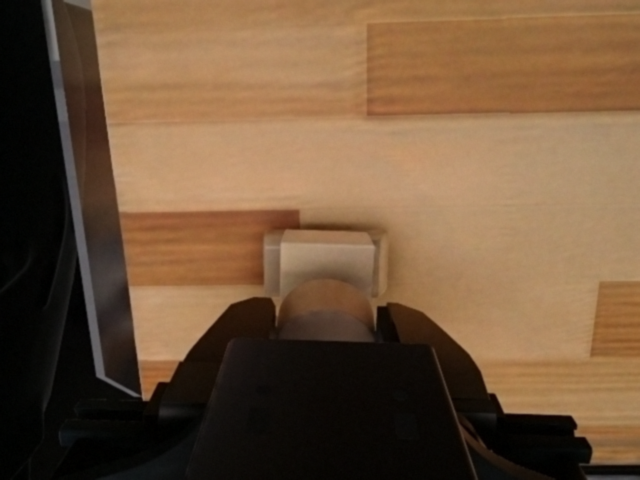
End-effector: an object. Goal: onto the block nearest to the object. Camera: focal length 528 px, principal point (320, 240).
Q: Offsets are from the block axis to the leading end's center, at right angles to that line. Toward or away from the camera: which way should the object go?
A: Toward the camera
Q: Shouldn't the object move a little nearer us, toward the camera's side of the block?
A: Yes
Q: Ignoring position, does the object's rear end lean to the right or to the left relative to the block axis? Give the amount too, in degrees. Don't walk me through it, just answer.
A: right, 1 deg
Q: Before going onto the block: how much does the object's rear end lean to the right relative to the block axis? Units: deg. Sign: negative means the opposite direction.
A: 1
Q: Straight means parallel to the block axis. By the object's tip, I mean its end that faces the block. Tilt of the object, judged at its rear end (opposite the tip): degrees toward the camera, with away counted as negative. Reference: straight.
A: -12°
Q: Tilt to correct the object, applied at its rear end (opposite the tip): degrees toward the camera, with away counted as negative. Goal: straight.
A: 12°
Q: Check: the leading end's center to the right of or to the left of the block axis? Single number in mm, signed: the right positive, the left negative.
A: 0.4
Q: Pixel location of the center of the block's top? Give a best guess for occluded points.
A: (326, 288)
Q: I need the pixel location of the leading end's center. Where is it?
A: (325, 318)
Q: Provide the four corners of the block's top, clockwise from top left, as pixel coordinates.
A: (279, 241), (375, 245), (370, 333), (279, 329)
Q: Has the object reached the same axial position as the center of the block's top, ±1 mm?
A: no
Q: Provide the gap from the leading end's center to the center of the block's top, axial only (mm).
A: 17.5 mm
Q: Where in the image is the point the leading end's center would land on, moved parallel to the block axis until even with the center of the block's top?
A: (327, 295)
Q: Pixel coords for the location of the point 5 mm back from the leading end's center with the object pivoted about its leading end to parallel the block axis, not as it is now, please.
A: (325, 325)
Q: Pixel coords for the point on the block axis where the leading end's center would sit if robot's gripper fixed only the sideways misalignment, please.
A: (324, 311)
